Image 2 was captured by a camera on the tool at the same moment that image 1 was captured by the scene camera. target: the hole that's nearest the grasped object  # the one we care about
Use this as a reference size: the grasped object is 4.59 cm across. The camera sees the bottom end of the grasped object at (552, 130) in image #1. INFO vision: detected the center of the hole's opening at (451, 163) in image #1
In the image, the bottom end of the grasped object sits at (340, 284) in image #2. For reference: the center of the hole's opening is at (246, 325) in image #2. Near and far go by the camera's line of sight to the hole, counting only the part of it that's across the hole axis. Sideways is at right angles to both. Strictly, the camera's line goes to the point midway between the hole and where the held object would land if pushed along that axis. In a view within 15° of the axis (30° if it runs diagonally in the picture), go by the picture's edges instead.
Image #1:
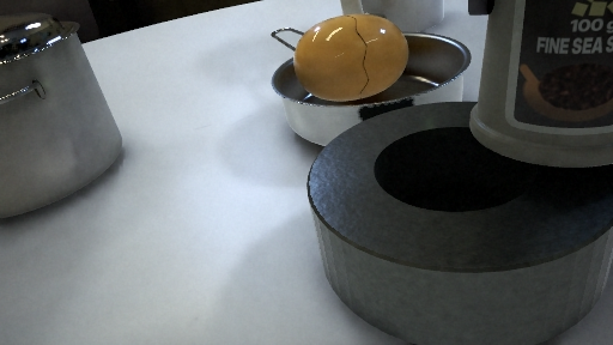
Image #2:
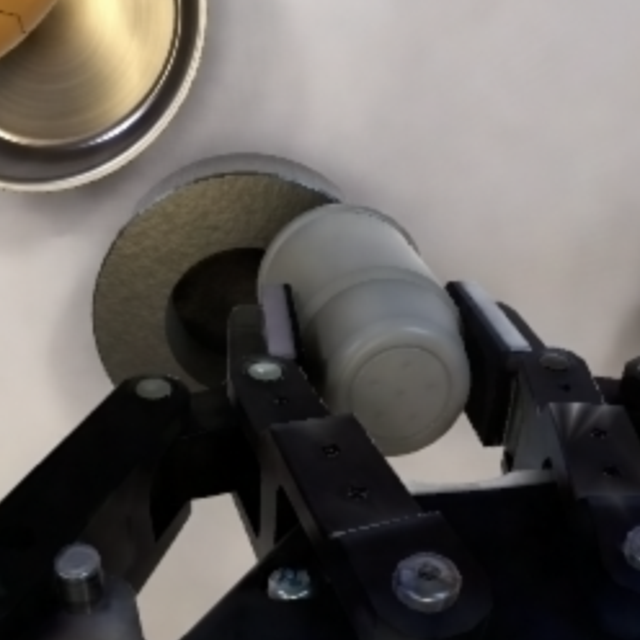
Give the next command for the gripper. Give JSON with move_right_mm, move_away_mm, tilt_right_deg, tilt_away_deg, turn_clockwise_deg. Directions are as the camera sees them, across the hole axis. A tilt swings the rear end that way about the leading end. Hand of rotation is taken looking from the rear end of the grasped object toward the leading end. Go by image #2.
{"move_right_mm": -28.1, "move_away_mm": 9.3, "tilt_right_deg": -2, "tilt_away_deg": 3, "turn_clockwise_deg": 0}

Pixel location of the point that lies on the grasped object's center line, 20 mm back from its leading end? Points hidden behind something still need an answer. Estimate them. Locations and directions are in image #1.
(563, 63)

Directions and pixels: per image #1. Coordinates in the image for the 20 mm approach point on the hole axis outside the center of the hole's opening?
(451, 103)

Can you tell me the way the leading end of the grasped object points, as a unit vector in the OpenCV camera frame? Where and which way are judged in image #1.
[0.12, 0.86, 0.49]

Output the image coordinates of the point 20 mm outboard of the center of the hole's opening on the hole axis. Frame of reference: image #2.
(246, 355)

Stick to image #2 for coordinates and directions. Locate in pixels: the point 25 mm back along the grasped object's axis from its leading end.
(356, 313)

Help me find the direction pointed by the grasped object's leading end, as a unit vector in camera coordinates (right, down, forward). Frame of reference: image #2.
[-0.01, -0.18, 0.98]

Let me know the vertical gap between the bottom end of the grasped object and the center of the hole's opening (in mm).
5.6

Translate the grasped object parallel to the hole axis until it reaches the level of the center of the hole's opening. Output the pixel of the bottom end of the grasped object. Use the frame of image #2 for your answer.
(338, 277)

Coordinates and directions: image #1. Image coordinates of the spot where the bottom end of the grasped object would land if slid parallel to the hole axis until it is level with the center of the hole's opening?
(550, 147)
